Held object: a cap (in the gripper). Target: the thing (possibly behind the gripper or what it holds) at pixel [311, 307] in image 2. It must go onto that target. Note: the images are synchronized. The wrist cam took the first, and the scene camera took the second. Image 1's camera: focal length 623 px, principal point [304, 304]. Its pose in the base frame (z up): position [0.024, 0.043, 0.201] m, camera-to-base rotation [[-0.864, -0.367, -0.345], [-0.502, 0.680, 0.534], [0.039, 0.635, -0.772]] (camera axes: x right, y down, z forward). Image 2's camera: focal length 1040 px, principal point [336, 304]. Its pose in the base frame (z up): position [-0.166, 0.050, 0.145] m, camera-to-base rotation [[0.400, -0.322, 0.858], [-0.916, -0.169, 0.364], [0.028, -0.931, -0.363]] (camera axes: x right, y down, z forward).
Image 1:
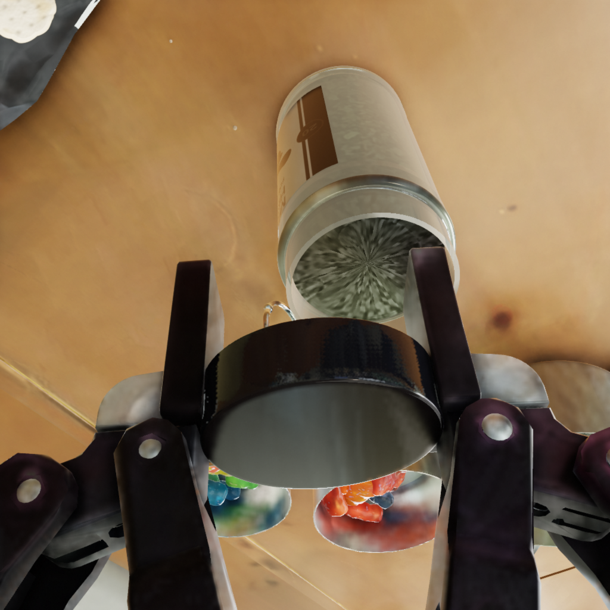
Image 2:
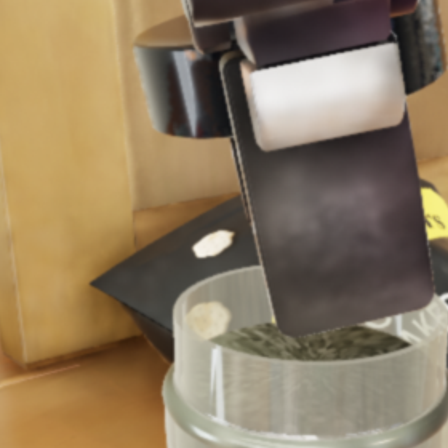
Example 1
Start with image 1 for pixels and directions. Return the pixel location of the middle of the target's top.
[373, 288]
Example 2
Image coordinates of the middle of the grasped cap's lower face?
[317, 384]
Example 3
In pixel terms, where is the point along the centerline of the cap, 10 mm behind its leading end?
[321, 431]
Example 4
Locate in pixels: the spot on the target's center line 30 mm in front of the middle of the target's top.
[392, 383]
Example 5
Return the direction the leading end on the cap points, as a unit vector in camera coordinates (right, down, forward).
[-0.06, -0.79, 0.61]
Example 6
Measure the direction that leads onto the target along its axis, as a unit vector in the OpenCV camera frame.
[-0.04, -0.63, 0.77]
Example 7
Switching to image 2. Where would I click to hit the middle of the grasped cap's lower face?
[299, 91]
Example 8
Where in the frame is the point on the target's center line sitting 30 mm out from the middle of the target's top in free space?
[315, 101]
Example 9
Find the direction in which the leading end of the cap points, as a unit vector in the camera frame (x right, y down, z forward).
[0.19, 0.90, 0.40]
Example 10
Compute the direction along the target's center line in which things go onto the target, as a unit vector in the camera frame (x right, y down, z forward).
[-0.03, 0.93, 0.36]
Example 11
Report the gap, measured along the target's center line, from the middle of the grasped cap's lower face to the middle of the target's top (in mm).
29
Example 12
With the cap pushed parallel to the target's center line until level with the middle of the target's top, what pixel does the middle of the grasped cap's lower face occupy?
[296, 274]
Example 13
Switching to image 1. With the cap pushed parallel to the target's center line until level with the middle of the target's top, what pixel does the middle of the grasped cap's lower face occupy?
[311, 293]
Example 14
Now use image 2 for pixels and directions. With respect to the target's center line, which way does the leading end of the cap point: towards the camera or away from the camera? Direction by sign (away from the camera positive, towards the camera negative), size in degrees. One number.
3
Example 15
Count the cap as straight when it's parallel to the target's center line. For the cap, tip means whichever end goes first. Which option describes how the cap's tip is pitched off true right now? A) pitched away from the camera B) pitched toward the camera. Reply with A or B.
A
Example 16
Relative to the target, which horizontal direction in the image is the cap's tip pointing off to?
Right
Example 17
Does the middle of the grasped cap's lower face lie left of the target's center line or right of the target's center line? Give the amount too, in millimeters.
2 mm left
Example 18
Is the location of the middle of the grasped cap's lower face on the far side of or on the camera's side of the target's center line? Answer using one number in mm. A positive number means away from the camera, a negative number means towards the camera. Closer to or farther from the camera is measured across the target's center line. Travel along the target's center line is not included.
14
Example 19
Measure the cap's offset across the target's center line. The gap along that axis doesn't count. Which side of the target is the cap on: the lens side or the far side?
the far side
